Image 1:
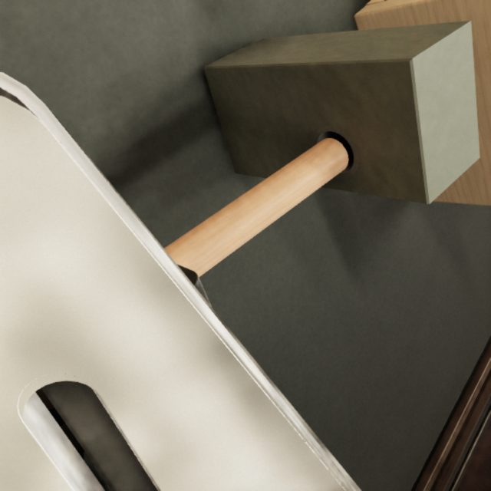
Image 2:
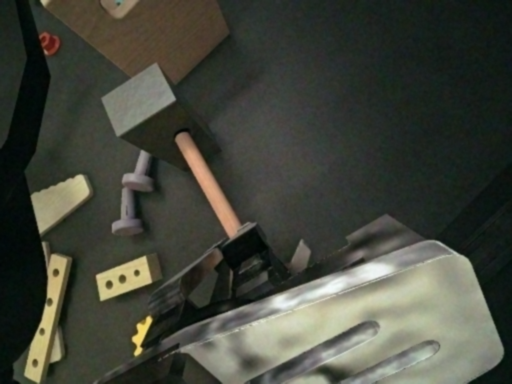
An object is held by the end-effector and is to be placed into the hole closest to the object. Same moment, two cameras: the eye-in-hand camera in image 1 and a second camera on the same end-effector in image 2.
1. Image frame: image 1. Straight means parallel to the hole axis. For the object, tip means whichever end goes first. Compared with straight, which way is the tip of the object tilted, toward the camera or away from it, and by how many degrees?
Toward the camera, 3°
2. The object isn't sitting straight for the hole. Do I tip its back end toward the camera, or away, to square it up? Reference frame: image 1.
Toward
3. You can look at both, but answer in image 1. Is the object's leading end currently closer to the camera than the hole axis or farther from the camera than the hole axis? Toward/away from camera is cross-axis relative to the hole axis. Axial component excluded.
closer
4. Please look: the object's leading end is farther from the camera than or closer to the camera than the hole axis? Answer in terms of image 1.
closer
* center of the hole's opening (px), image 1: (334, 152)
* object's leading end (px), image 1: (336, 152)
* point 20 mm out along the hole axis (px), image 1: (301, 176)
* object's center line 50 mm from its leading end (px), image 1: (241, 220)
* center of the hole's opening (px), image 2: (183, 135)
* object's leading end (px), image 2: (181, 136)
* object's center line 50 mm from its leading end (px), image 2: (208, 183)
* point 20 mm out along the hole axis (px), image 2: (192, 153)
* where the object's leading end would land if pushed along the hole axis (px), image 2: (181, 134)
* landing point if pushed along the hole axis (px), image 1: (339, 150)
